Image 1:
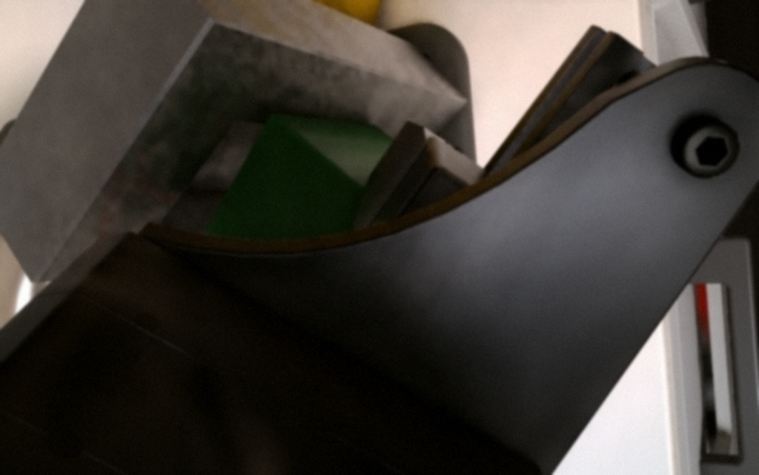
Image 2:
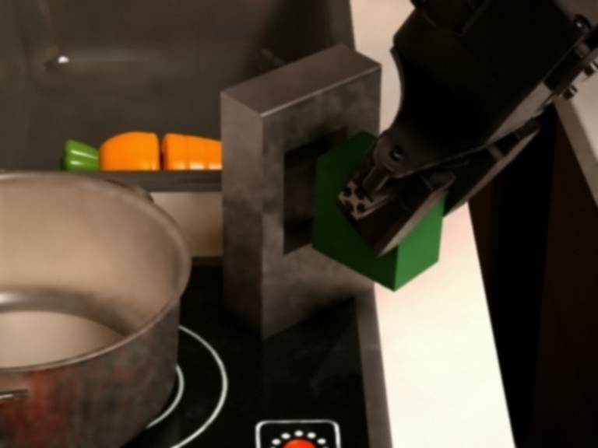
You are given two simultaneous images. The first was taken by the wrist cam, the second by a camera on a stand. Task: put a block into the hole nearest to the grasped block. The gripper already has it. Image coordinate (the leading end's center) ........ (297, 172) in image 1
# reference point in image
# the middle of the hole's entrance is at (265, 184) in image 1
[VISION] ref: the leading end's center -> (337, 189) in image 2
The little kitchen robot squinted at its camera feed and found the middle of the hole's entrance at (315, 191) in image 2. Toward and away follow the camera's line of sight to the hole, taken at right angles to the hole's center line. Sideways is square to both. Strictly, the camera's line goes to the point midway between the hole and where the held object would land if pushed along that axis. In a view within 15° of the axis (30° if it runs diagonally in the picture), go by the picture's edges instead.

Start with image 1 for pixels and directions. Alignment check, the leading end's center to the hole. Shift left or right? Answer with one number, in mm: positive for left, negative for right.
6
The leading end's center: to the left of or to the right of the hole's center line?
right
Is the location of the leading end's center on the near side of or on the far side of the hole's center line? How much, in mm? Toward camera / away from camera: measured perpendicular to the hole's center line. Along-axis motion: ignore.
near side, 3 mm
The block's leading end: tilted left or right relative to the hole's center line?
left
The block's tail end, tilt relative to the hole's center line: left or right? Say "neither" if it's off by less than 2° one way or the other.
right
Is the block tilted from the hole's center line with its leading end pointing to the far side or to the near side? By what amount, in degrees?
far side, 1°
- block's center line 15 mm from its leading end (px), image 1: (351, 219)
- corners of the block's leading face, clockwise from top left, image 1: (270, 111), (374, 123), (316, 217), (203, 232)
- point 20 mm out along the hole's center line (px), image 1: (323, 257)
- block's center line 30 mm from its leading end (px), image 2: (403, 223)
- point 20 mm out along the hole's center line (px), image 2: (353, 214)
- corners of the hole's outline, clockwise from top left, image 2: (283, 152), (347, 125), (344, 227), (283, 255)
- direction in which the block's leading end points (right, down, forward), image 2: [-0.76, -0.40, 0.51]
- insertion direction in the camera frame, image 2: [-0.65, -0.41, 0.64]
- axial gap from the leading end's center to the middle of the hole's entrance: 4 mm
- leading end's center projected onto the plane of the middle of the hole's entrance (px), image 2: (329, 184)
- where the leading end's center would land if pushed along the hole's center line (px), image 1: (286, 159)
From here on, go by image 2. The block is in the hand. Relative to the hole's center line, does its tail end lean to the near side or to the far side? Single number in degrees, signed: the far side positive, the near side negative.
9
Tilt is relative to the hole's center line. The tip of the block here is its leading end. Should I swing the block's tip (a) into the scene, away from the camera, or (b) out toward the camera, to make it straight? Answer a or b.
a
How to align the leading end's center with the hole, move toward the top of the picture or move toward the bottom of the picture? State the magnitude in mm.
down, 5 mm
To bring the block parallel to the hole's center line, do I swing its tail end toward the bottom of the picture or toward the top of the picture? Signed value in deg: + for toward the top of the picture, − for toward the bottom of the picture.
-4
